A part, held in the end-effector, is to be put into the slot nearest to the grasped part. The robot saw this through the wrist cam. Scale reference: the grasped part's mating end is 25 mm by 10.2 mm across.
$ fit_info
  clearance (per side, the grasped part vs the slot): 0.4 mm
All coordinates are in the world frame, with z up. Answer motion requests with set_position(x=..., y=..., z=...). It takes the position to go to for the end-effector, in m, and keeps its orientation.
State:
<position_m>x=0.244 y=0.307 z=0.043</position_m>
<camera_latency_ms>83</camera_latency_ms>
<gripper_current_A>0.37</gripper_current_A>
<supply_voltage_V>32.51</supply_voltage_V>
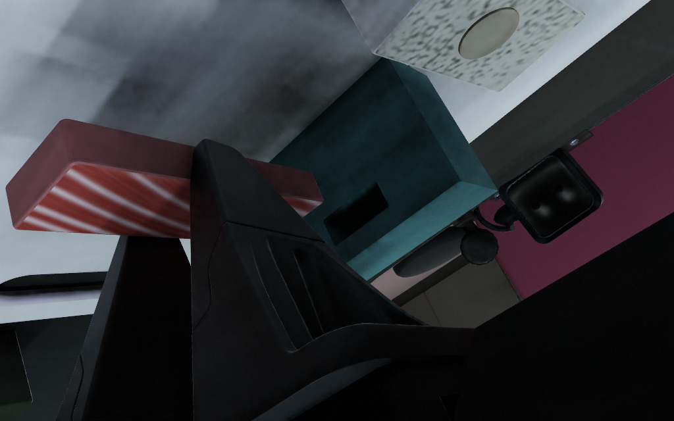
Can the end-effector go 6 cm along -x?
set_position(x=0.184, y=0.307, z=0.043)
